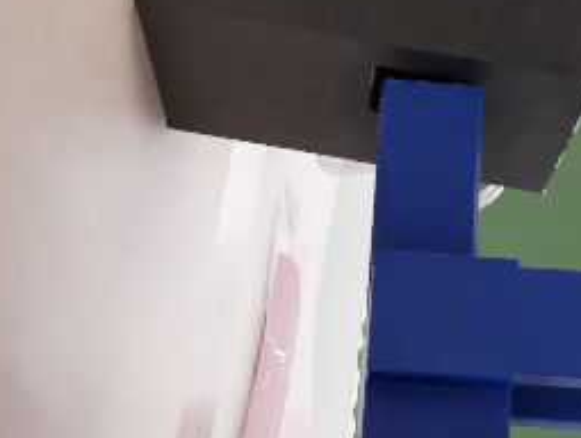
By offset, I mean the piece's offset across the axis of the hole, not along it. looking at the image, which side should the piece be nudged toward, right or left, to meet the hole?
left
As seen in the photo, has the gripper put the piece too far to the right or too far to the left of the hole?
It has put it too far to the right.
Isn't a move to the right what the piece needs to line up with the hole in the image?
No
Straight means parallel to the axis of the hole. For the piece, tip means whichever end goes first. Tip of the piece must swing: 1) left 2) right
2
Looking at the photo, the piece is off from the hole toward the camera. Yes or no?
Yes
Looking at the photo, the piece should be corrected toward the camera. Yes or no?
No
